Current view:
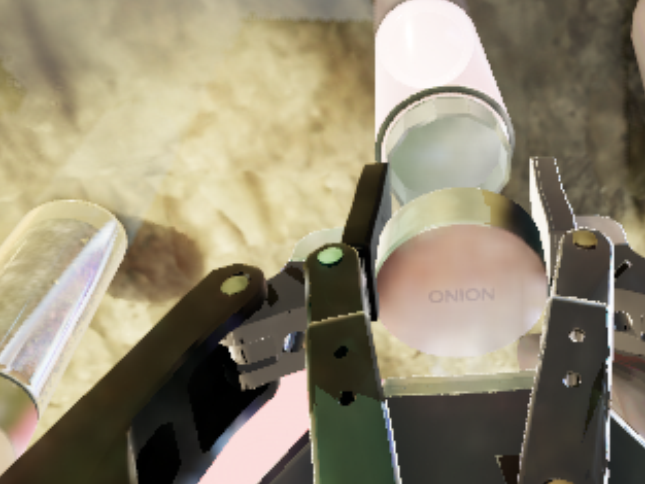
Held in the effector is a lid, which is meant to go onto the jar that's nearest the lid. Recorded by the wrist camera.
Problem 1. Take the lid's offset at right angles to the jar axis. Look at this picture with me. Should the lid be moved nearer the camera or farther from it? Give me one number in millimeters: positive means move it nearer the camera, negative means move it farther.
+9.7 mm
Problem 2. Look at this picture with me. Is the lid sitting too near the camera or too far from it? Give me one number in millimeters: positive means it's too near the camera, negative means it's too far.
-9.7 mm
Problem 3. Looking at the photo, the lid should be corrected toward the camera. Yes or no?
Yes
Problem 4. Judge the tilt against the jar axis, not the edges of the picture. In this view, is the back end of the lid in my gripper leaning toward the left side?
Yes
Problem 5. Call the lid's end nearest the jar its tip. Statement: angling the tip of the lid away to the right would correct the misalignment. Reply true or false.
false
